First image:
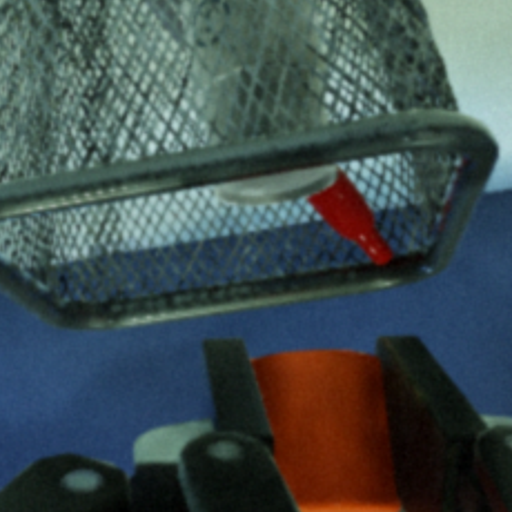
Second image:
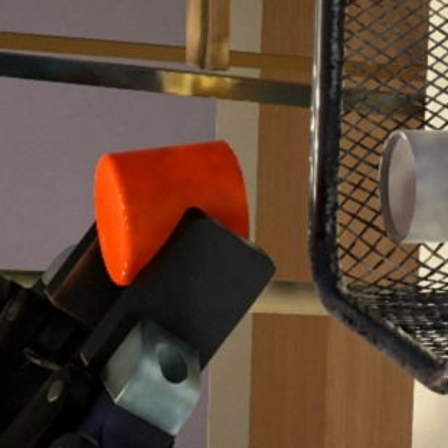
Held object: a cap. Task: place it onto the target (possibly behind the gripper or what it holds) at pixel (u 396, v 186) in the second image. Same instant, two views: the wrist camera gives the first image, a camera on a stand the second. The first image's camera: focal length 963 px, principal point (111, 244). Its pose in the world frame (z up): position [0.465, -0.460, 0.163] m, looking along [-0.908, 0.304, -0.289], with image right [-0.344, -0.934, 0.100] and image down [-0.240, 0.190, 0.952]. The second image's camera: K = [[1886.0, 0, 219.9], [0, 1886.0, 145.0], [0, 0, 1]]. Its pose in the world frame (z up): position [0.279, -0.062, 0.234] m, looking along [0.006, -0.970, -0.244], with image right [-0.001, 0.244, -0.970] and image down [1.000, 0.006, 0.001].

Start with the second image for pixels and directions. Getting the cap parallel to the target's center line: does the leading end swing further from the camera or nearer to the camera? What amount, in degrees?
nearer, 2°

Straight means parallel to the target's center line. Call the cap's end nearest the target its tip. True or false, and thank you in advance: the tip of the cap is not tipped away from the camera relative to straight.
False

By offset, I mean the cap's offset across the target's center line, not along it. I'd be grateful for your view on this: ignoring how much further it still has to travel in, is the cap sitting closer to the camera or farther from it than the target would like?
farther

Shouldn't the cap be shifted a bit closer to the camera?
Yes
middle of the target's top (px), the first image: (275, 185)
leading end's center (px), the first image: (304, 369)
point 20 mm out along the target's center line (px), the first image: (291, 286)
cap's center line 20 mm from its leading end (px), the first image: (316, 485)
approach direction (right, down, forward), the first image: [-0.10, -0.95, 0.29]
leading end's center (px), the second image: (229, 205)
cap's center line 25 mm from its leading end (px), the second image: (110, 219)
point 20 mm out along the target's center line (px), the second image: (304, 186)
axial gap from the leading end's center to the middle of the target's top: 36 mm
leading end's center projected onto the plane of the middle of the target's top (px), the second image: (395, 204)
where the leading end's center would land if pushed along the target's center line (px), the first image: (274, 179)
